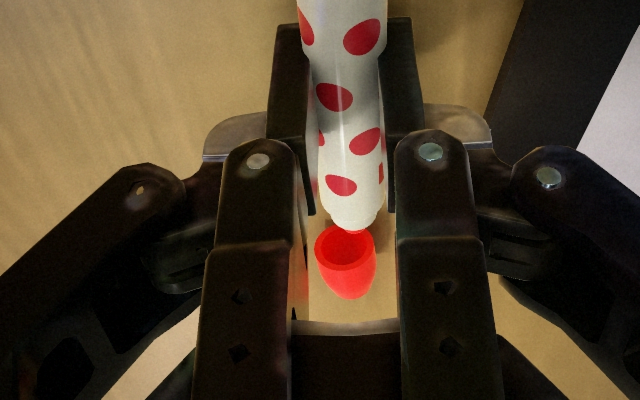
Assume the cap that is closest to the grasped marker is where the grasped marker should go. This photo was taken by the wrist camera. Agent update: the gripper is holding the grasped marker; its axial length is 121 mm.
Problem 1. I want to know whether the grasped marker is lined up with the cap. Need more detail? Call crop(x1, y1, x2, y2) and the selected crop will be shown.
crop(280, 100, 490, 310)
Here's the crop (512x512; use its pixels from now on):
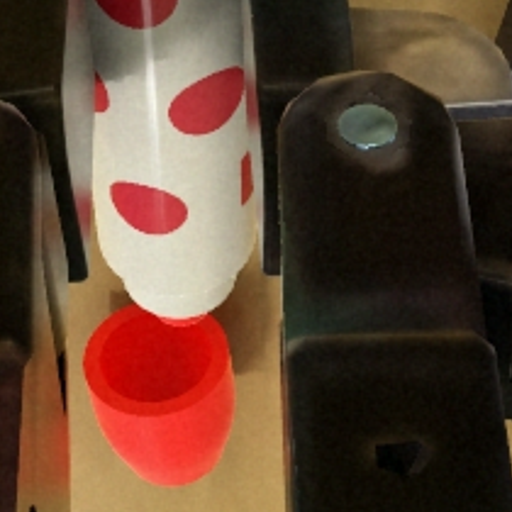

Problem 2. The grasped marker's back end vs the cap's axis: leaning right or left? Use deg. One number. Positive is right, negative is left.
4

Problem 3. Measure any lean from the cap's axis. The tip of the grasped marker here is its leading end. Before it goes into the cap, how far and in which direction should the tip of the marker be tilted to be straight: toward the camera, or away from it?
7° toward the camera

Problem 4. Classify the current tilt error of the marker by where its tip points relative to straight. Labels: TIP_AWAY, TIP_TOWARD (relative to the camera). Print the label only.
TIP_AWAY

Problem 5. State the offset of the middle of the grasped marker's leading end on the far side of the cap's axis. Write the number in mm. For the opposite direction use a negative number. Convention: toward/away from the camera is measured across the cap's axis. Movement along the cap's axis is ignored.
-2.0

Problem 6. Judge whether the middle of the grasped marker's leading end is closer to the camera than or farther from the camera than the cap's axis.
closer

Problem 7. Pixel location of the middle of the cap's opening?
(155, 356)

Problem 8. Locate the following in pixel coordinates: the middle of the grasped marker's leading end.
(181, 307)

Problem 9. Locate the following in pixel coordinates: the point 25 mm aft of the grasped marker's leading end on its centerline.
(174, 175)

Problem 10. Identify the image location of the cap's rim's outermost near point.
(164, 401)

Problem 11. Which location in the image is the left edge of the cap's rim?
(99, 367)

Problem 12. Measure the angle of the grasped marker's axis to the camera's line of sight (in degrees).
32

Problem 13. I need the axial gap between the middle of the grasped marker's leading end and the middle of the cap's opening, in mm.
10.5

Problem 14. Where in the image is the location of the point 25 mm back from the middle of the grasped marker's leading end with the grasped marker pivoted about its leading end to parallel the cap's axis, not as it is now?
(152, 155)

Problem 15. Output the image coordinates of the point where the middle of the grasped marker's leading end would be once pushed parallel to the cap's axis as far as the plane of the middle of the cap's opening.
(192, 362)
